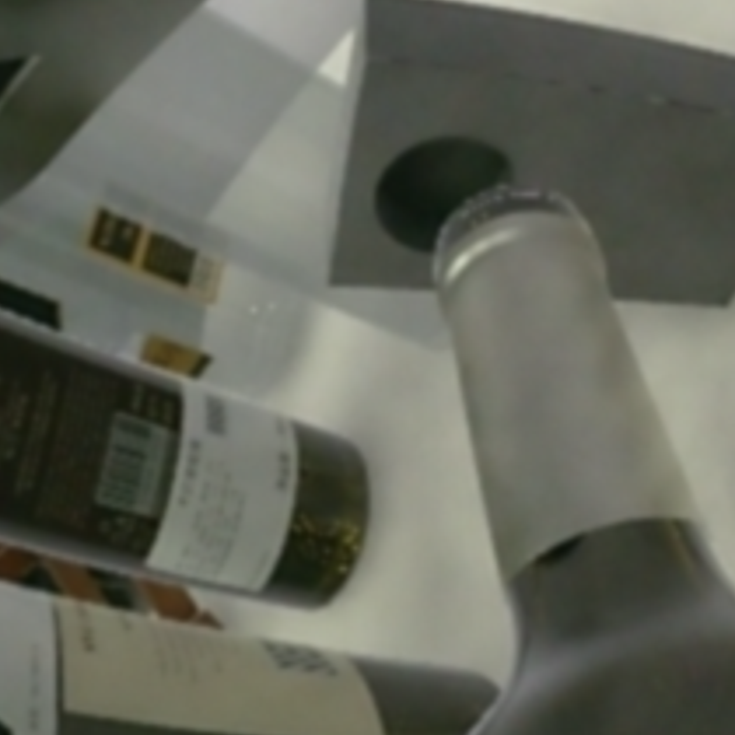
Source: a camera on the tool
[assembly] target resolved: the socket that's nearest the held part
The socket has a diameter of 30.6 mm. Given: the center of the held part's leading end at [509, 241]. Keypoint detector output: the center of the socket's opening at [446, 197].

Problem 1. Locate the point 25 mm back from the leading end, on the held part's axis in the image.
[537, 341]

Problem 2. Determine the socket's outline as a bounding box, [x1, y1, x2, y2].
[374, 136, 518, 253]

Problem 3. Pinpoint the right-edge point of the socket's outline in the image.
[517, 181]

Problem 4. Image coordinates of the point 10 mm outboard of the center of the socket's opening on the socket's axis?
[451, 228]

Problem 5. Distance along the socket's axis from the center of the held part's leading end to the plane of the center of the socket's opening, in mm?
25.3 mm

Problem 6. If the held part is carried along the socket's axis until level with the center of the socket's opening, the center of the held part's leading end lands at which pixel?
[489, 161]

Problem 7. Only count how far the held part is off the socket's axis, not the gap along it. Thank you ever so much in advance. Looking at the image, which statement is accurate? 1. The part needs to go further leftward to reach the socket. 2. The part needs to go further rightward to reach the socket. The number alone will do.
1

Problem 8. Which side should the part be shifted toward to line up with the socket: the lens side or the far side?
the far side

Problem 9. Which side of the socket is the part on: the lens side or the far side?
the lens side

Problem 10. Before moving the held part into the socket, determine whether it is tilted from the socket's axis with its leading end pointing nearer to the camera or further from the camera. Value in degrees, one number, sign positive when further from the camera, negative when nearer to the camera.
-1
